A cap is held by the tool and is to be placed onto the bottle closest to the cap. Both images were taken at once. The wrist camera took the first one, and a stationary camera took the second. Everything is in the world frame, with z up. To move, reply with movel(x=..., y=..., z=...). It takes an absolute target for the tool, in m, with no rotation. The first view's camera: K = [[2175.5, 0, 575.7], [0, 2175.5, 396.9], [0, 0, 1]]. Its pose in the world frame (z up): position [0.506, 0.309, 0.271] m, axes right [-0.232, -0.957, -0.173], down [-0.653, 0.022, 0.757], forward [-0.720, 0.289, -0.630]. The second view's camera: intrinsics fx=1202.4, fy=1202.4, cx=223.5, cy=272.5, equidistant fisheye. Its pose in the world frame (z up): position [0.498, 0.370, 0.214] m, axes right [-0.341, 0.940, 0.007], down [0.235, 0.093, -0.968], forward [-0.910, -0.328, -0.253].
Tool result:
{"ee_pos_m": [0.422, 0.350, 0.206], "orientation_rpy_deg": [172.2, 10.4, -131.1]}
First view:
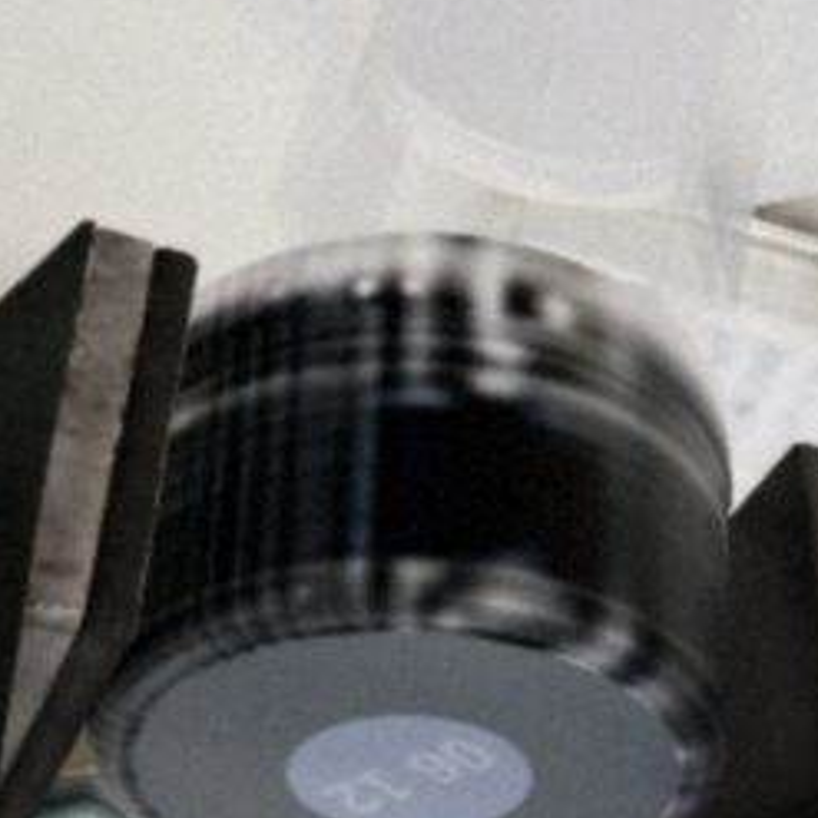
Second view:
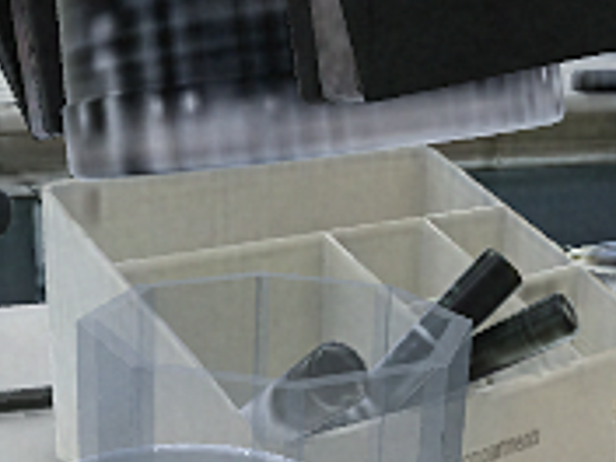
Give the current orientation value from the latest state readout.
[172.2, 10.4, -131.1]
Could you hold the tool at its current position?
movel(x=0.422, y=0.350, z=0.206)
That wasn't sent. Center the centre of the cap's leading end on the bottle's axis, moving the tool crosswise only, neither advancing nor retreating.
movel(x=0.423, y=0.348, z=0.206)
